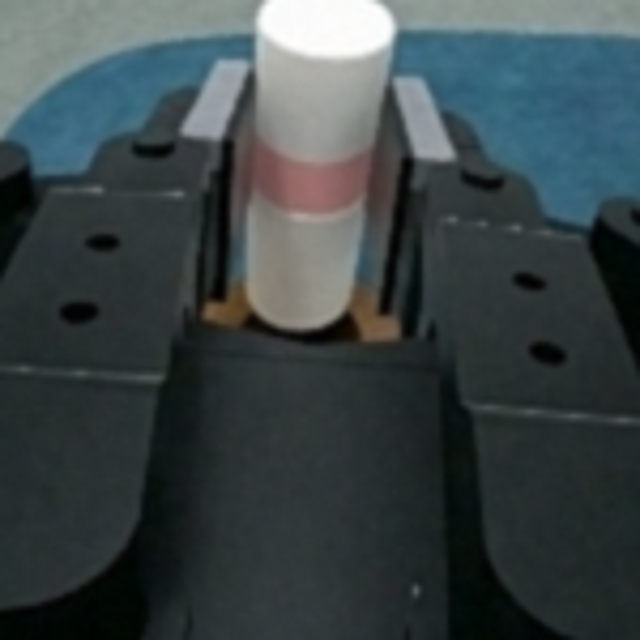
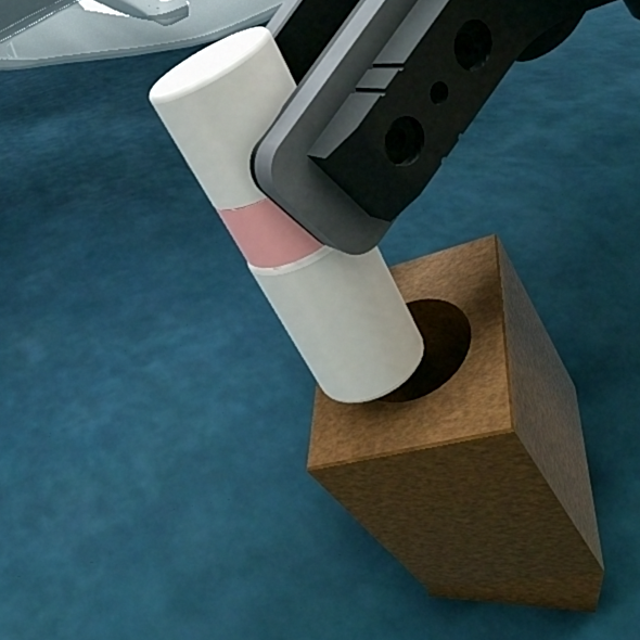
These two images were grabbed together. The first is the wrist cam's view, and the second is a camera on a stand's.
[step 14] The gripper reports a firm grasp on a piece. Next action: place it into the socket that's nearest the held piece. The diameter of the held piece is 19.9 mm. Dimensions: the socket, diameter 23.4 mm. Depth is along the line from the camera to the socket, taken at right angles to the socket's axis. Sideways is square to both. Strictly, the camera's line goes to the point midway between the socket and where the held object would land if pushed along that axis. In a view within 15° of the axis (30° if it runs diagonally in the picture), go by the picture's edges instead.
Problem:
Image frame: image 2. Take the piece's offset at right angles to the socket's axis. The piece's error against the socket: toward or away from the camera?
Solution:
Toward

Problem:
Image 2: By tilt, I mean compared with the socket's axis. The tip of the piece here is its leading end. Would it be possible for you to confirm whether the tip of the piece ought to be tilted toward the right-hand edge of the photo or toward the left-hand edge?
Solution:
It ought to be tilted toward the right-hand edge.

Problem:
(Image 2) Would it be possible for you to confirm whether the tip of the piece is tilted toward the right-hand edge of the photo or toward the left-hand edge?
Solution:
It is tilted toward the left-hand edge.

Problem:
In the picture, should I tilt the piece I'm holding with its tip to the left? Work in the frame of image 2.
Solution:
No

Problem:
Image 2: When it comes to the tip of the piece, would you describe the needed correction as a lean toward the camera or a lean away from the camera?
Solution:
Away

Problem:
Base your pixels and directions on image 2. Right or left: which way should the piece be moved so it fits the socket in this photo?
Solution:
right

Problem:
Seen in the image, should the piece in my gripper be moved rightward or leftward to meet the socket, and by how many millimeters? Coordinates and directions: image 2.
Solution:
Rightward, 7.3 mm

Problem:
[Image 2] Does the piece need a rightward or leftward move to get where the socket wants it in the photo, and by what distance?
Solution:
Rightward, 7.3 mm
